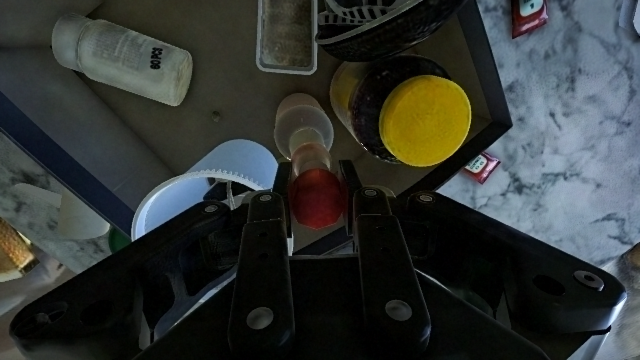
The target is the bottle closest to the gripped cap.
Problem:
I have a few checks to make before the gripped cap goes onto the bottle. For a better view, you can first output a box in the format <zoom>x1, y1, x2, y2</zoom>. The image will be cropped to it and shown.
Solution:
<zoom>270, 130, 380, 240</zoom>
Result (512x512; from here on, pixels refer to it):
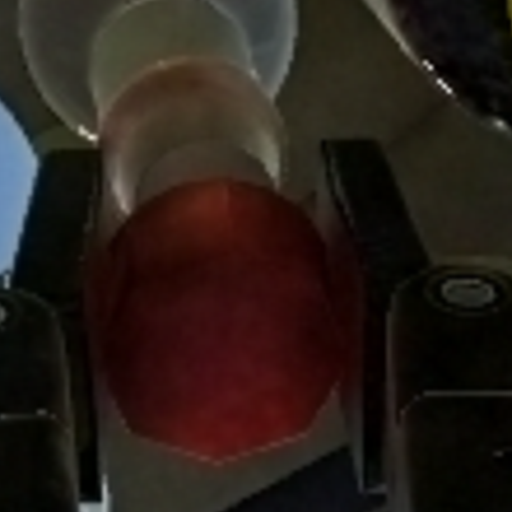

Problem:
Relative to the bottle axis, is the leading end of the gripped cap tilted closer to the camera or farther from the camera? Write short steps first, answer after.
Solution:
Leading end at (216, 281)
10 mm back along its center line: (220, 335)
If it were straight, that would be at (226, 324)
The difference has a component of 10.1 px farther from the camera
At about 9.0 px/mm, that's 10.1 / 9.0 = 1.1 mm
Its back end leans asin(1.1 / 10) = 6° that way, so its leading end points closer to the camera
So: Closer

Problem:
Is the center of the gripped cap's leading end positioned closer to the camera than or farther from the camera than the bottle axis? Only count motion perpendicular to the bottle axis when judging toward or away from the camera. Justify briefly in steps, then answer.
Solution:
Leading end at (216, 281), bottle at (206, 209)
Gap along the axis ≈ 25.6 mm
Pushed straight on, it lands at (195, 192)
Its miss has a component of 19.0 px closer to the camera
Scale that way ≈ 7.58 px/mm
Offset = 19.0 / 7.58 = 2.5 mm
So: Closer
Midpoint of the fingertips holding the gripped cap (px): (210, 226)
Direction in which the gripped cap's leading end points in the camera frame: [-0.05, -0.51, 0.86]
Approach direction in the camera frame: [-0.11, -0.39, 0.91]
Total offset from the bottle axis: 2.6 mm
